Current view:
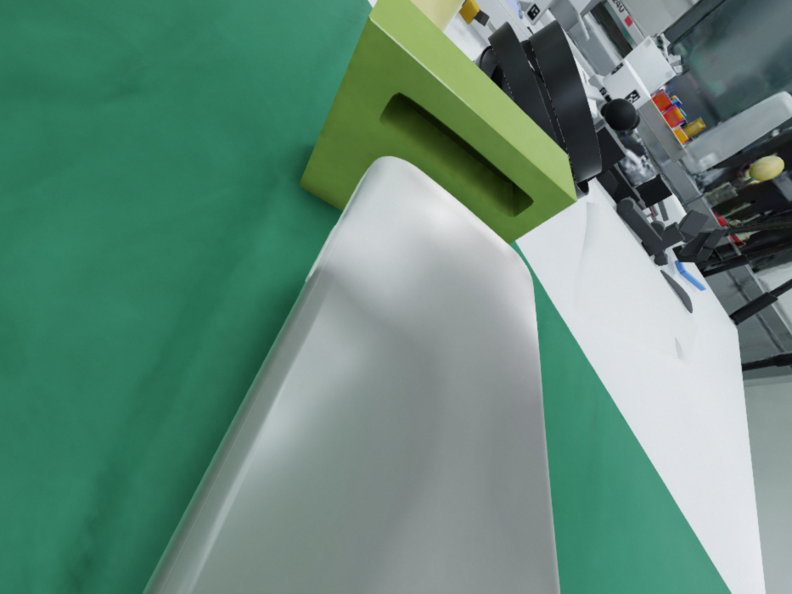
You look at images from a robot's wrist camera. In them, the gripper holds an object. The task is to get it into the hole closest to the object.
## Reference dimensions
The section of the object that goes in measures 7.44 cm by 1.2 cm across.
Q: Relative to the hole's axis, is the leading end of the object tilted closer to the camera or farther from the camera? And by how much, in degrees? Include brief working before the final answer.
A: Leading end at [459, 217]
50 mm back along its center line: [446, 331]
If it were straight, that would be at [450, 341]
The difference has a component of 8.7 px closer to the camera
At about 1.46 px/mm, that's 8.7 / 1.46 = 6.0 mm
Its back end leans asin(6.0 / 50) = 7° that way, so its leading end points farther from the camera
Answer: 7 degrees farther

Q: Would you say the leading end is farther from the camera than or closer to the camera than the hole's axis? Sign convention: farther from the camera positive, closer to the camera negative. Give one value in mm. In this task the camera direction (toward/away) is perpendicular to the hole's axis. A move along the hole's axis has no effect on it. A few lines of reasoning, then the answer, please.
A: Leading end at [459, 217], hole at [464, 164]
Gap along the axis ≈ 34.5 mm
Pushed straight in, it lands at [463, 161]
Its miss has a component of 3.7 px closer to the camera
Scale that way ≈ 2.08 px/mm
Offset = 3.7 / 2.08 = 1.8 mm
Answer: -1.8

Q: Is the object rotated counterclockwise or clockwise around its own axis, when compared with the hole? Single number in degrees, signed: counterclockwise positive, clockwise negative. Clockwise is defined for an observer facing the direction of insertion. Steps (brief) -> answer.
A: Across its leading end, its midline runs from [395, 167] to [511, 258]
Matched to the hole, that would run from [394, 169] to [513, 257]
So it's rolled about 2° clockwise
Answer: -2

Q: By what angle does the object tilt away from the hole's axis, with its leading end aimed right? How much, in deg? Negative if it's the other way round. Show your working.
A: Leading end at [459, 217]
50 mm back along its center line: [446, 331]
If it were straight, that would be at [450, 341]
The difference has a component of 4.7 px left
At about 3.59 px/mm, that's 4.7 / 3.59 = 1.3 mm
Its back end leans asin(1.3 / 50) = 1° that way, so its leading end points right
Answer: 1
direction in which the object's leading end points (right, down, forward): [0.15, -0.78, 0.61]
